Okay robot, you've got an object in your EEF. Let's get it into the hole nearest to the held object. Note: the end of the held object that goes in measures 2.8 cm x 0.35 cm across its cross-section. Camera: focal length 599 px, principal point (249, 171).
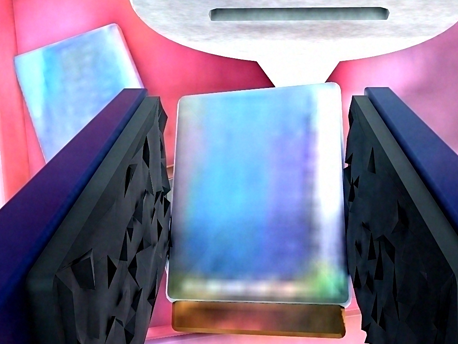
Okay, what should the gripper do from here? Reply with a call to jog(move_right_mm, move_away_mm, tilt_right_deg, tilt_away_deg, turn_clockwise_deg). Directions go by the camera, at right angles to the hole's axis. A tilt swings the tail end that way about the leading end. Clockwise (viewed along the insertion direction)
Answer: jog(6.2, -2.1, -2, 11, 3)

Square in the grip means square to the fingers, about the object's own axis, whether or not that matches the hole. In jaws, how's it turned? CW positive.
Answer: -6.7°

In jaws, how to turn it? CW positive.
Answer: +6.7°
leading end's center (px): (259, 86)
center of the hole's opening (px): (297, 14)
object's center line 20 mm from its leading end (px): (259, 201)
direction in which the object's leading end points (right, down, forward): [0.01, -0.95, 0.31]
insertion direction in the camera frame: [0.02, -0.99, 0.12]

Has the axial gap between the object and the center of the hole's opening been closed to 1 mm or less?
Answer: no
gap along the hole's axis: 11.9 mm
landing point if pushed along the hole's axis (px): (260, 18)
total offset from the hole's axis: 6.6 mm
